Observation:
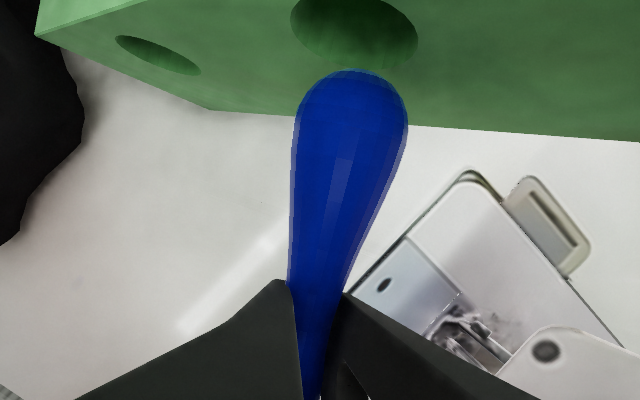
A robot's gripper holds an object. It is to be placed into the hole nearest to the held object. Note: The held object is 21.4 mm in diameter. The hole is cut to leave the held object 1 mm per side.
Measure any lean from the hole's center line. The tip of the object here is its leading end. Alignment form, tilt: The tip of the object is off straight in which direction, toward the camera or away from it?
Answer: The tip is off straight by 6° toward the camera.

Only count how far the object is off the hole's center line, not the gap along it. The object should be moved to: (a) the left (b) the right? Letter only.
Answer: a

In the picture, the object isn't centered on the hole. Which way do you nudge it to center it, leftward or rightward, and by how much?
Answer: Leftward, 3 mm

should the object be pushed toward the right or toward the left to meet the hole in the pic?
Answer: toward the left
